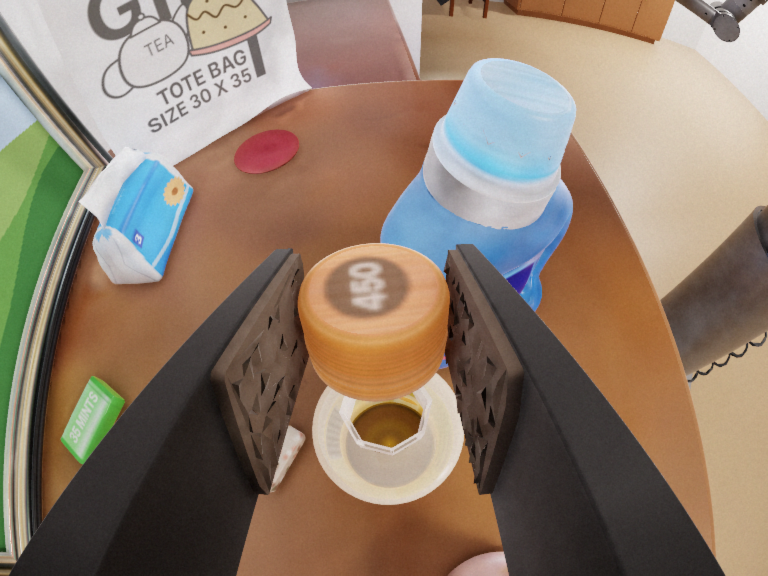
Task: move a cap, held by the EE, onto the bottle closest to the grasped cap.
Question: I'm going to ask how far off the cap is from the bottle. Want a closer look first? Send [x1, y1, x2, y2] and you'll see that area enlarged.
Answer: [230, 230, 500, 500]
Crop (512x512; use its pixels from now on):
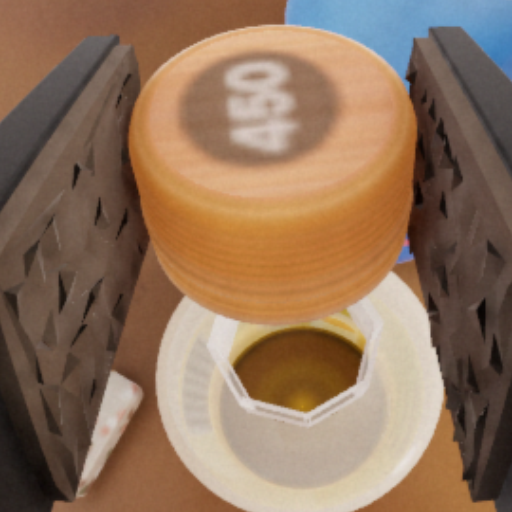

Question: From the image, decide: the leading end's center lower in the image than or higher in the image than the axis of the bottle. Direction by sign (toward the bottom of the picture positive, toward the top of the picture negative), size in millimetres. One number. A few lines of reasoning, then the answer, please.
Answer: Leading end at [278, 215], bottle at [295, 335]
Gap along the axis ≈ 22.4 mm
Pushed straight on, it lands at [284, 264]
Its miss has a component of 71.3 px toward the top of the picture
Scale that way ≈ 6.37 px/mm
Offset = 71.3 / 6.37 = 11.2 mm
=> -11.2

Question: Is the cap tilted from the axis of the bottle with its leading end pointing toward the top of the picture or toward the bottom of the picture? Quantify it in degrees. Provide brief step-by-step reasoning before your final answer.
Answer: Leading end at [278, 215]
10 mm back along its center line: [274, 160]
If it were straight, that would be at [275, 184]
The difference has a component of 25.3 px toward the top of the picture
At about 8.17 px/mm, that's 25.3 / 8.17 = 3.1 mm
Its top leans asin(3.1 / 10) = 18° that way, so its leading end points toward the bottom of the picture
=> down, 18°

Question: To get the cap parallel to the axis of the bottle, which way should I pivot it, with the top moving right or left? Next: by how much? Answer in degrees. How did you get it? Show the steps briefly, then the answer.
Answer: Leading end at [278, 215]
10 mm back along its center line: [274, 160]
If it were straight, that would be at [275, 184]
The difference has a component of 1.2 px left
At about 8.91 px/mm, that's 1.2 / 8.91 = 0.1 mm
Its top leans asin(0.1 / 10) = 1° that way, so its leading end points right
=> right, 1°

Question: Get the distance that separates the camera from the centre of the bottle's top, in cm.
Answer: 10.5 cm

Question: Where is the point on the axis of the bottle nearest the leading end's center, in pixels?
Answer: [292, 302]

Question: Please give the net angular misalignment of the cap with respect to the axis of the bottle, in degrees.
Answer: 18°
